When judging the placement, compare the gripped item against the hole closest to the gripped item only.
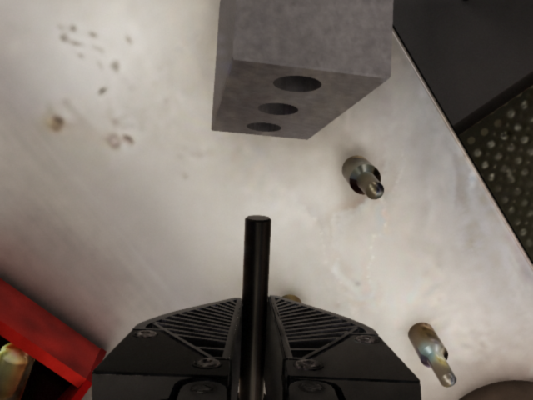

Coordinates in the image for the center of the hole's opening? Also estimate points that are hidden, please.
(277, 109)
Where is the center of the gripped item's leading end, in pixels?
(258, 217)
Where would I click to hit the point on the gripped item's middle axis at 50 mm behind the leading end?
(252, 368)
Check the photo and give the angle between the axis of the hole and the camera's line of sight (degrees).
74 degrees
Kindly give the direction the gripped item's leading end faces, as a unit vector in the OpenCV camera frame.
[0.04, -0.99, -0.17]
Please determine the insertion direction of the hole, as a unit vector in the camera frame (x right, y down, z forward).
[0.06, -0.99, 0.09]
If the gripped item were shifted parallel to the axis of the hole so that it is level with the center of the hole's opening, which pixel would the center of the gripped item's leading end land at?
(264, 108)
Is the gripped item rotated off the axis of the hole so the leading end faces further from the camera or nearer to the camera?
nearer
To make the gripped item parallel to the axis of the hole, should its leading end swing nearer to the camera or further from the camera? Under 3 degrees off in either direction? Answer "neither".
further
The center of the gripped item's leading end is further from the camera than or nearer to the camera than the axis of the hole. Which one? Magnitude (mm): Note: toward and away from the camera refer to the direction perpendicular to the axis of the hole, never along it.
further, 0.3 mm
